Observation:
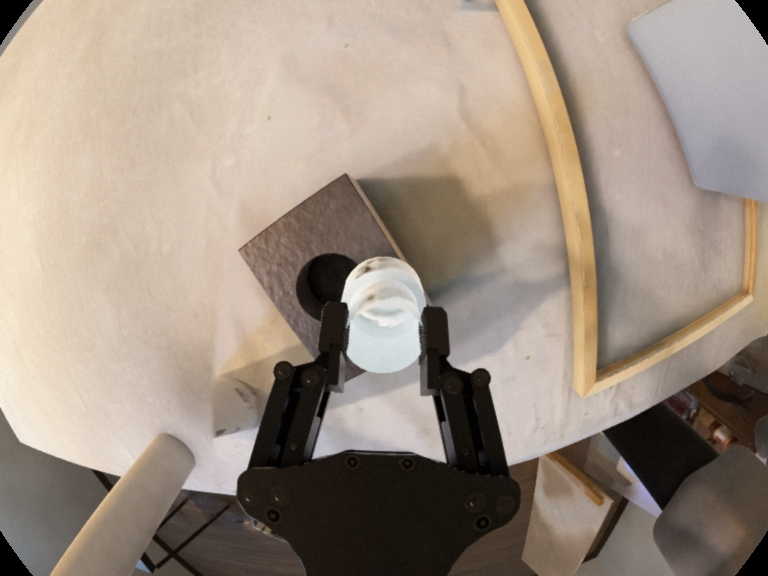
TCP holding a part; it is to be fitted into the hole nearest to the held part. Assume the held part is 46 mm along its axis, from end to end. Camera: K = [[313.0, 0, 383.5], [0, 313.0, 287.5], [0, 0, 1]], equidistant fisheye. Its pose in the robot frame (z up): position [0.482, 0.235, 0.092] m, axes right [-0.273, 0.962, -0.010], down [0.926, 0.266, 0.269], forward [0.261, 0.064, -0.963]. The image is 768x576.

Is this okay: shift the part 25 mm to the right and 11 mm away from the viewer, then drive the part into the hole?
No. That move goes the wrong way. Swing the part's back end 3.5 degrees to the left and 7.7 degrees toward the viewer, pivoting on its leading end. Shift the part 25 mm to the left and 11 mm away from the viewer. Then push it straight in.
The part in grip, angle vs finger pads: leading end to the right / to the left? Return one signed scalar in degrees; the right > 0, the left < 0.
0.0
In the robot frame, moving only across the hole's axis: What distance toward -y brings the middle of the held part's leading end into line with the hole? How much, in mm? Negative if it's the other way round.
26
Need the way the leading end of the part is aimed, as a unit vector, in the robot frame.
[-0.14, -0.05, -0.99]
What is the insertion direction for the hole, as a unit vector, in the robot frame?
[0.00, 0.00, -1.00]
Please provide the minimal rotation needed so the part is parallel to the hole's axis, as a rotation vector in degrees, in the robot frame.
[3, -8, 0]
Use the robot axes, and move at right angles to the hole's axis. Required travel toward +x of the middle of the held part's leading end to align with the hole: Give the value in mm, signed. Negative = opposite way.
10
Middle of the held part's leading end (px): x=382, y=291
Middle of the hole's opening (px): x=331, y=289
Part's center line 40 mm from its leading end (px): x=382, y=335
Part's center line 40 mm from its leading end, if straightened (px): x=381, y=321
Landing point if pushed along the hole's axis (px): x=383, y=285
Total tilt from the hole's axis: 8.4 degrees
